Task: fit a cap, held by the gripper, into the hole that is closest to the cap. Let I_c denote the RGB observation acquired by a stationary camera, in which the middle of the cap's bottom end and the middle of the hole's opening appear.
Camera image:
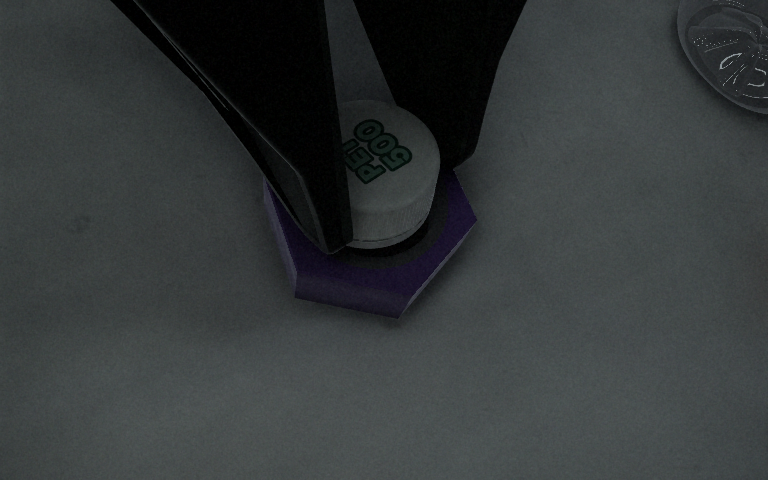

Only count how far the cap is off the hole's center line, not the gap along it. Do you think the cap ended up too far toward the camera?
Yes
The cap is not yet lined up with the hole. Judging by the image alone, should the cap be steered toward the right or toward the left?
Toward the right
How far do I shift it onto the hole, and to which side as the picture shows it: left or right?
1.6 mm to the right
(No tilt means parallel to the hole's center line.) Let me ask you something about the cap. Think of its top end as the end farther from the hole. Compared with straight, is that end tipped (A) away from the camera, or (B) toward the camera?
A
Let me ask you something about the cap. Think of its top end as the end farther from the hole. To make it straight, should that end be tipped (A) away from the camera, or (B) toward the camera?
B
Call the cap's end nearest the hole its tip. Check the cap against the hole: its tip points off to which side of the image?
Right
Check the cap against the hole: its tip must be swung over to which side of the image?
Left
